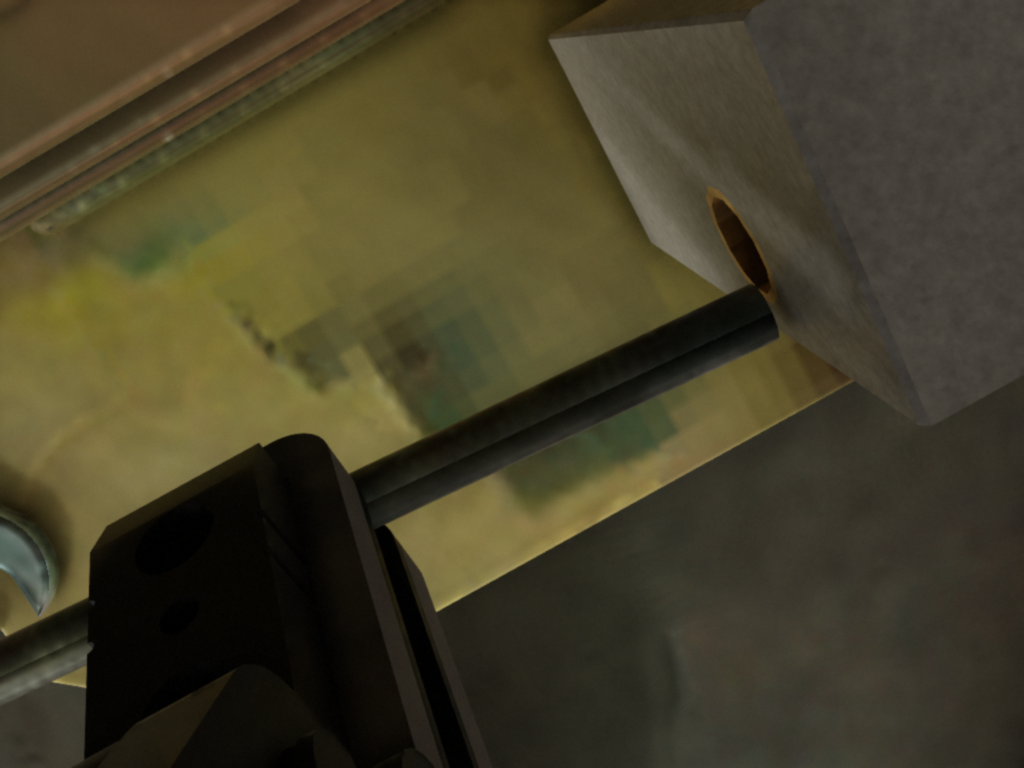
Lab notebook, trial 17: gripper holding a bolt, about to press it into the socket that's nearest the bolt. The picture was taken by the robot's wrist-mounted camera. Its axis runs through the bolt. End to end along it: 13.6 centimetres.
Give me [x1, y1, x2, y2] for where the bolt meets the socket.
[514, 80, 1024, 590]
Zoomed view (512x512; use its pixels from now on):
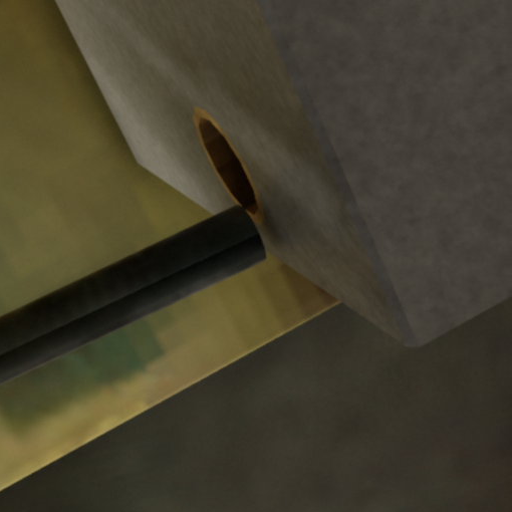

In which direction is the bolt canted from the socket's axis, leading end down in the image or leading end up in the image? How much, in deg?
down, 4°

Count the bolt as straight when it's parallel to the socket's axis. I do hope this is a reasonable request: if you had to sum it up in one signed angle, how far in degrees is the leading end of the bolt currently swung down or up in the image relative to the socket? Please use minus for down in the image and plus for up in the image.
-4°

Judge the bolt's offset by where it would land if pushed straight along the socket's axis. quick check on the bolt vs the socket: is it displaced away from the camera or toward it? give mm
toward the camera, 2 mm

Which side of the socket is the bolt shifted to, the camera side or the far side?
The camera side, 2 mm.

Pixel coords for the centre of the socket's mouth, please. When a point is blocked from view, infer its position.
(227, 166)

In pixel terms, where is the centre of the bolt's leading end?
(251, 232)

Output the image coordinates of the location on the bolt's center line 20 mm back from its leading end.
(53, 326)

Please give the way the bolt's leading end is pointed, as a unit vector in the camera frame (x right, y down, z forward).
[0.90, -0.43, -0.04]

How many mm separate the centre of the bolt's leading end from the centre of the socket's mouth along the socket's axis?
2 mm

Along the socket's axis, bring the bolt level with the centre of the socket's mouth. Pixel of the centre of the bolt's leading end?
(267, 223)

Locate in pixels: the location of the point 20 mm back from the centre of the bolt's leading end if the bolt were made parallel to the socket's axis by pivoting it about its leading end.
(61, 340)

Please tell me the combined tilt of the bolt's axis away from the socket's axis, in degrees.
4°
